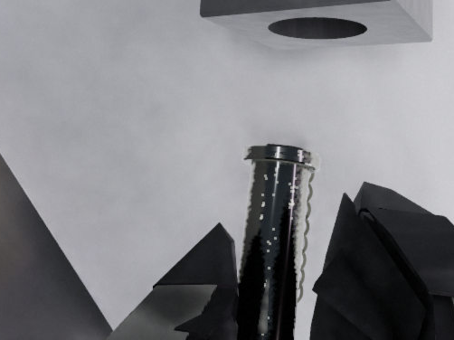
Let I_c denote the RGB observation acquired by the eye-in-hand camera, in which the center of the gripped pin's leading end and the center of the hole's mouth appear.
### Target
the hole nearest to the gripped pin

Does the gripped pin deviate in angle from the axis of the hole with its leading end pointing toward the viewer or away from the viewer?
away
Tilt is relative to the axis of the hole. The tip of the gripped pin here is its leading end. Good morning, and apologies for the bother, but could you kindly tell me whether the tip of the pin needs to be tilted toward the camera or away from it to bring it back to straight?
Toward
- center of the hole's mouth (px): (317, 29)
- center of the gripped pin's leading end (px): (282, 151)
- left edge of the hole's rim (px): (268, 28)
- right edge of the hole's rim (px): (366, 30)
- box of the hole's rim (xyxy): [268, 17, 367, 39]
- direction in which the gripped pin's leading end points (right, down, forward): [0.13, -0.95, 0.29]
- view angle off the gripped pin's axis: 80°
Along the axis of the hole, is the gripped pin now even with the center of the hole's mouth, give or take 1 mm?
no
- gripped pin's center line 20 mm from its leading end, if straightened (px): (278, 253)
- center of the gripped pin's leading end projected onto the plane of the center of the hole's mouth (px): (286, 28)
